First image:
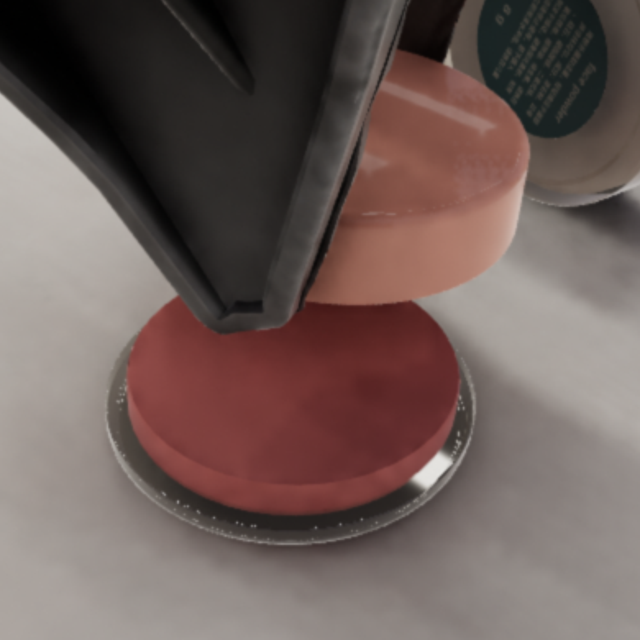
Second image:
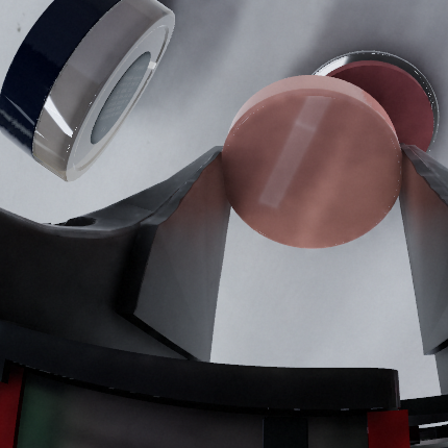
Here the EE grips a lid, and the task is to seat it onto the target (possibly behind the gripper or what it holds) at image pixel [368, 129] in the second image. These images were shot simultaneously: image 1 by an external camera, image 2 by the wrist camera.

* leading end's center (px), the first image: [339, 192]
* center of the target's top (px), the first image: [299, 359]
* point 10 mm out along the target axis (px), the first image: [302, 306]
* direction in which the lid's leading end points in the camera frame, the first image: [-0.16, 0.81, 0.57]
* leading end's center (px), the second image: [312, 157]
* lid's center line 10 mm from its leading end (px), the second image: [311, 172]
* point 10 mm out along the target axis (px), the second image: [370, 142]
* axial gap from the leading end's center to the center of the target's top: 17.7 mm
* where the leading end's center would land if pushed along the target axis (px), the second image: [313, 134]
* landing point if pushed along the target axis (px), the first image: [332, 283]

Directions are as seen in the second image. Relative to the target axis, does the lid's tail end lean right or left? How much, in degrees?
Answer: 0°

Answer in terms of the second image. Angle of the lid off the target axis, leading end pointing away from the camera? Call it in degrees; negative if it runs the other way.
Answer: 0
